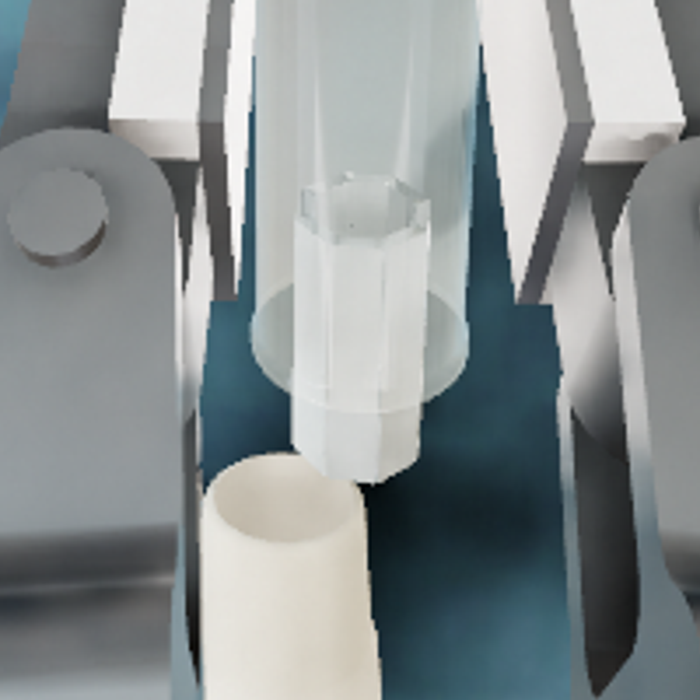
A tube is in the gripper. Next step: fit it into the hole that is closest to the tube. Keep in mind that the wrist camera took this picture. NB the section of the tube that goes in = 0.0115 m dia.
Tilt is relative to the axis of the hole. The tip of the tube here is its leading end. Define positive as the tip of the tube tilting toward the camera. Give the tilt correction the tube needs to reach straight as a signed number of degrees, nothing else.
10
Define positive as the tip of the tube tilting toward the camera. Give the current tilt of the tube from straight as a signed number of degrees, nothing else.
-10
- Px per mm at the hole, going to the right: 11.0
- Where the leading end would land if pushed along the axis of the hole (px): (356, 473)
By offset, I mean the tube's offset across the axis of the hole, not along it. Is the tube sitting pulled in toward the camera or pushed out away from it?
Pushed out away from the camera, 4 mm.
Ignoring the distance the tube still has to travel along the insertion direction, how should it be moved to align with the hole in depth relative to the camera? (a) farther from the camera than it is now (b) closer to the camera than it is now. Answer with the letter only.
b
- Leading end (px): (357, 434)
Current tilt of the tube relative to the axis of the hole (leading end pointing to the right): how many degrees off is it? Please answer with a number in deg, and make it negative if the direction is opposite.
0
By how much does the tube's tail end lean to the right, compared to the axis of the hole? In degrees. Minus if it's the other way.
0
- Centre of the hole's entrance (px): (283, 496)
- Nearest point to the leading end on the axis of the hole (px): (284, 456)
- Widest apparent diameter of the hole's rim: 141 px
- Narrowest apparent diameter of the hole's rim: 88 px
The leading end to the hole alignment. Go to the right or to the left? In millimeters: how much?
7 mm left
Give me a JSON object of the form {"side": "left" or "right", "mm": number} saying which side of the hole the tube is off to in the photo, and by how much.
{"side": "right", "mm": 7}
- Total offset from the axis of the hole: 8 mm
